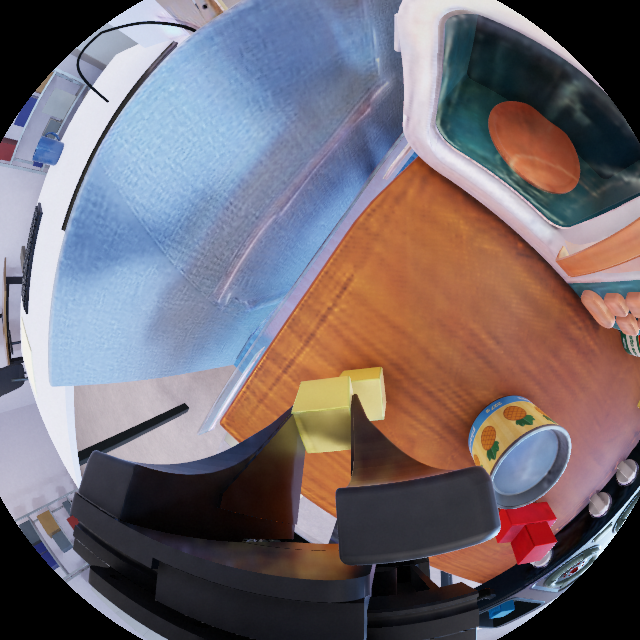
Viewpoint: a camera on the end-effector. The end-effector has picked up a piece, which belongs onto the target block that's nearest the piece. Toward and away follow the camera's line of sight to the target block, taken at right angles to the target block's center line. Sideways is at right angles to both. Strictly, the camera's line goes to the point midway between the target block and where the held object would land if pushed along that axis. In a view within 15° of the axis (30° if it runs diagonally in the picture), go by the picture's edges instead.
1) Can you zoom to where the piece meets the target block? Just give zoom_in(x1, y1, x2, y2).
zoom_in(240, 330, 400, 490)
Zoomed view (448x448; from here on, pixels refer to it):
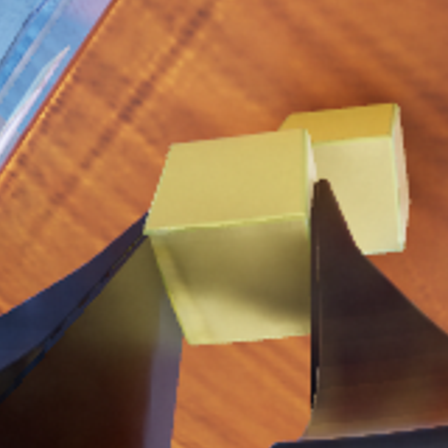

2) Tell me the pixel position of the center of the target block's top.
[334, 201]

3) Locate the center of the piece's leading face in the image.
[252, 193]

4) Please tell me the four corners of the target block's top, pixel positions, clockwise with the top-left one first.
[261, 146], [392, 134], [405, 252], [279, 260]

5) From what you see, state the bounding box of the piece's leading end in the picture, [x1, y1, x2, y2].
[169, 123, 329, 253]

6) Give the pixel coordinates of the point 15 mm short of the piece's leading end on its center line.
[247, 238]

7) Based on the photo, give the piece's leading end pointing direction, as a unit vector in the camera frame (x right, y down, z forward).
[0.10, -0.32, 0.94]

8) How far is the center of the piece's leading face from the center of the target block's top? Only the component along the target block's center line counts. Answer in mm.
11.4 mm

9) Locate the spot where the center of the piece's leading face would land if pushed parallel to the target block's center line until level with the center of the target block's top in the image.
[264, 175]

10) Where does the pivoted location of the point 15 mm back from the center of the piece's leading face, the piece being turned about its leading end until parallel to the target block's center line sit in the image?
[233, 221]

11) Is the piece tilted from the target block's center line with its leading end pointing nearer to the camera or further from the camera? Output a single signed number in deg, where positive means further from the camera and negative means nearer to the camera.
-9.6

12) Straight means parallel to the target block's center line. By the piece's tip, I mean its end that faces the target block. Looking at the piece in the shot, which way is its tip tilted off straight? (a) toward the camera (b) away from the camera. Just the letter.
a

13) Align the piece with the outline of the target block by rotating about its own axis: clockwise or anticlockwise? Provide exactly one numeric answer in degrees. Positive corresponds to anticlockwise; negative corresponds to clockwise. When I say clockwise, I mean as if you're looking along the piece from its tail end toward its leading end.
-0.5

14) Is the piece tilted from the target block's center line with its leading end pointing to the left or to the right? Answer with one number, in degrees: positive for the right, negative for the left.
-14.5

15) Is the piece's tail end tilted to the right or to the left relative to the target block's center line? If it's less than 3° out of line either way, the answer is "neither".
right
